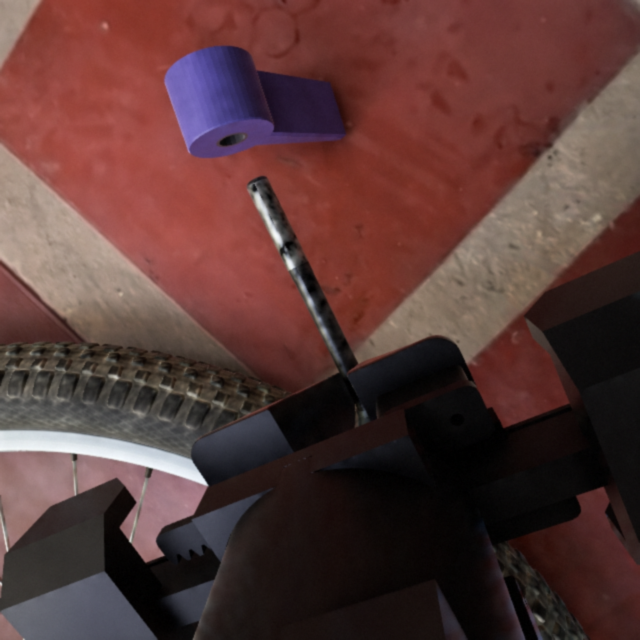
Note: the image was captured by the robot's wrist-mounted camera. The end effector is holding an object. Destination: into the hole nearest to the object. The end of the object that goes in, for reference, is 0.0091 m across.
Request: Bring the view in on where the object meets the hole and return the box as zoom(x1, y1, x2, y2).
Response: zoom(170, 110, 340, 280)
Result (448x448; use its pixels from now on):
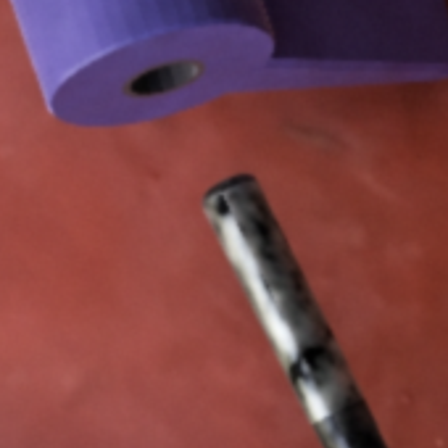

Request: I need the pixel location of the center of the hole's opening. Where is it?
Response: [164, 79]

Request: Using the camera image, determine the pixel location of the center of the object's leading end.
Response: [226, 185]

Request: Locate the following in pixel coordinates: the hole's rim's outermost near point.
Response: [159, 67]

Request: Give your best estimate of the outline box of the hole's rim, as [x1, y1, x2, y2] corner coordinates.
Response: [129, 63, 198, 94]

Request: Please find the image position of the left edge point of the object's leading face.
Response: [198, 199]

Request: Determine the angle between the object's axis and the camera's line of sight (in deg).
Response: 77°

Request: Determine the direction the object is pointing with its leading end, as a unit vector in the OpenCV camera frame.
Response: [-0.44, -0.89, -0.09]

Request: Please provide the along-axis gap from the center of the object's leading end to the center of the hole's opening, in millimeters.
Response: 16.3 mm

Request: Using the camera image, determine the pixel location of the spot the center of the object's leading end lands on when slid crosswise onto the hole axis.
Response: [200, 188]

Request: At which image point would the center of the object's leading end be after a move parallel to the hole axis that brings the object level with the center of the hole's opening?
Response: [190, 78]

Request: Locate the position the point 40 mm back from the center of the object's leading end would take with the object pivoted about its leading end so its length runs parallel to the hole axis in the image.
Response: [311, 440]
